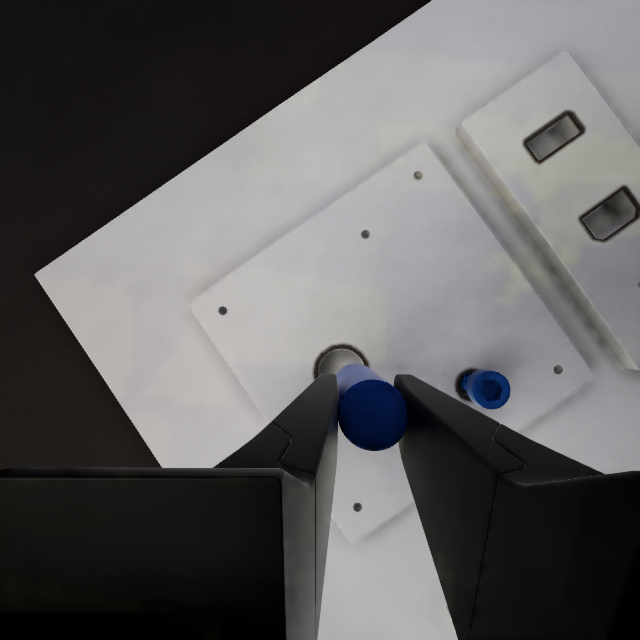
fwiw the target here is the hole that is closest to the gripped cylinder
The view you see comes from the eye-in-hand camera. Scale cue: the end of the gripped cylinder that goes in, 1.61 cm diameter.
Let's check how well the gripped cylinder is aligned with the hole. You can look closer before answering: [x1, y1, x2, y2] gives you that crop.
[290, 340, 410, 460]
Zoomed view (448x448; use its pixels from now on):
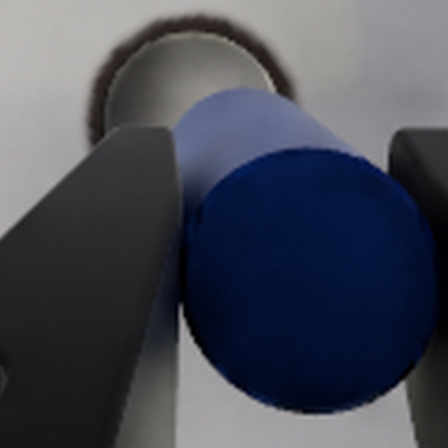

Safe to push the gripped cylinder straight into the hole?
Not yet. Shift the gripped cylinder 4.5 mm left and 3.3 mm up in the image. Then guide it straight in.
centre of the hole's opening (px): x=192, y=121
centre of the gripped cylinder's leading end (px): x=247, y=174
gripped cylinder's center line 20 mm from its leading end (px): x=267, y=207
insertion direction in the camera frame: [0.02, 0.03, 1.00]
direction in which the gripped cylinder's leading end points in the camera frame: [0.01, 0.04, 1.00]
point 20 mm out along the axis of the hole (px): x=199, y=144
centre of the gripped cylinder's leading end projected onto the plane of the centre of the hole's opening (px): x=236, y=154
